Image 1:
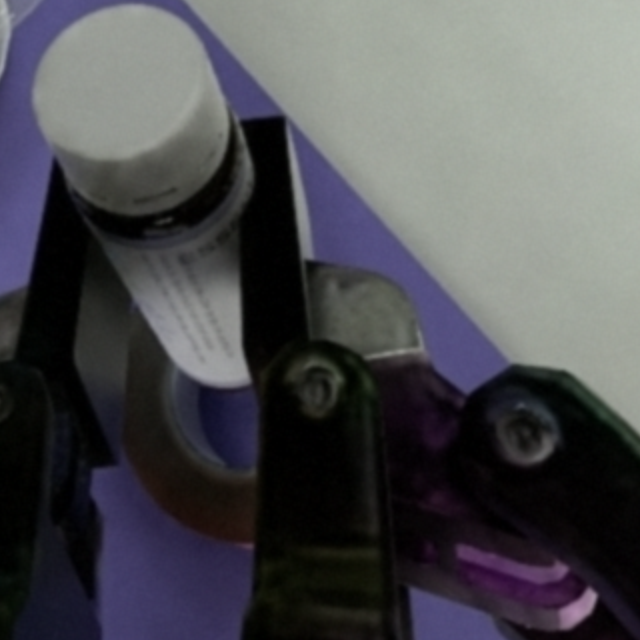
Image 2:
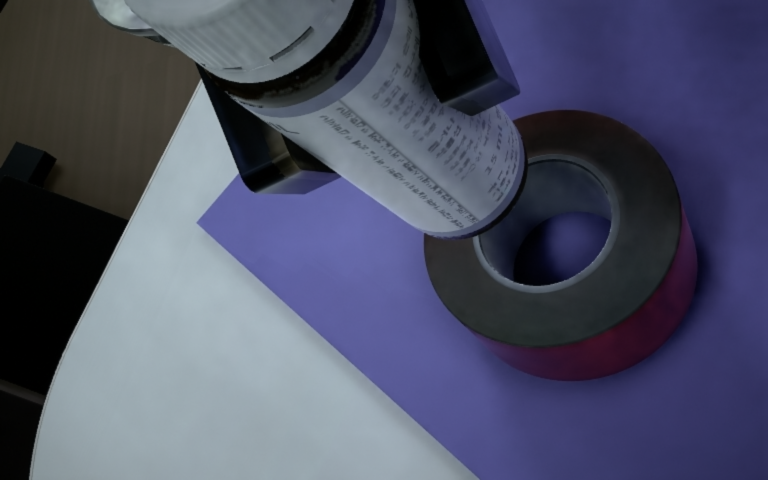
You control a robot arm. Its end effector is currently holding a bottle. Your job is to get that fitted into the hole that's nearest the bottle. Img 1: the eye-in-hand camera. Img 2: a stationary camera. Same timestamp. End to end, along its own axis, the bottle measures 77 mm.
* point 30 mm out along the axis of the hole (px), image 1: [203, 361]
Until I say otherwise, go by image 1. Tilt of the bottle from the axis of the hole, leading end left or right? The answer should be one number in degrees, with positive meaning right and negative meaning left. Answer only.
-2
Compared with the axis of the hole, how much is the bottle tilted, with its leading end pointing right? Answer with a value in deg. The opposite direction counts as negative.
-2
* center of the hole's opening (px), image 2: [542, 221]
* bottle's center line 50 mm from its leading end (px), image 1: [167, 183]
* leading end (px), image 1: [230, 321]
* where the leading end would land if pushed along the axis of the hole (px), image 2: [519, 254]
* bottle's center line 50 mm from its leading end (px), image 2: [325, 43]
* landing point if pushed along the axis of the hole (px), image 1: [265, 358]
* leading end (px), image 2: [461, 174]
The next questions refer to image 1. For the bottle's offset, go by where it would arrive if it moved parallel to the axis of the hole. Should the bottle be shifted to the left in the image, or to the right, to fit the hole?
It should be shifted to the left.
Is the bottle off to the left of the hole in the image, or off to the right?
It's off to the right.
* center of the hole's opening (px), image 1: [236, 388]
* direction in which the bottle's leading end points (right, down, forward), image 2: [0.40, 0.25, 0.88]
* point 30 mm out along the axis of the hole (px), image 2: [498, 149]
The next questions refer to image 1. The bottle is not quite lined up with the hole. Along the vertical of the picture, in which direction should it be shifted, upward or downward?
Downward
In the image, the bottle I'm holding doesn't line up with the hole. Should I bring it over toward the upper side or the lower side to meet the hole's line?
lower
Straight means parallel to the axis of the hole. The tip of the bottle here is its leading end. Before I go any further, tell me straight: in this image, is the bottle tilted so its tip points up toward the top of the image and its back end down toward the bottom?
No
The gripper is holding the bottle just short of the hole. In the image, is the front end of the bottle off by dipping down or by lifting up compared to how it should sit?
down
